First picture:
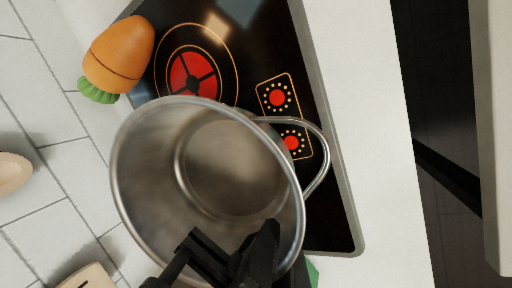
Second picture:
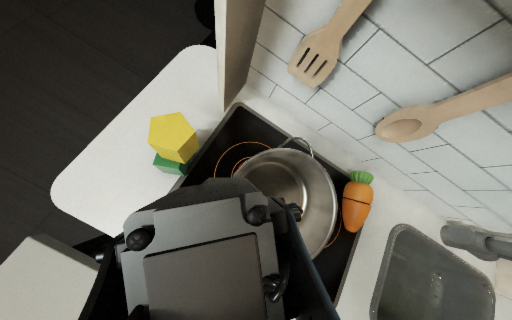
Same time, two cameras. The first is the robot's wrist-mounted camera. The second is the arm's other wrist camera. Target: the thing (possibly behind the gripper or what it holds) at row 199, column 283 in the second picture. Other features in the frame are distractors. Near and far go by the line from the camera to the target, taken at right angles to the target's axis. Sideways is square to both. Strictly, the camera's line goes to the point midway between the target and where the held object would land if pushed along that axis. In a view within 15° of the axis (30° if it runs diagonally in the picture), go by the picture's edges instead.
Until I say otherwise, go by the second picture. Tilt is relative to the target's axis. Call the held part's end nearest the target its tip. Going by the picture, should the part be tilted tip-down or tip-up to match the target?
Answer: tip-down
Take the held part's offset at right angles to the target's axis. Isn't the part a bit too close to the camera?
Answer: Yes
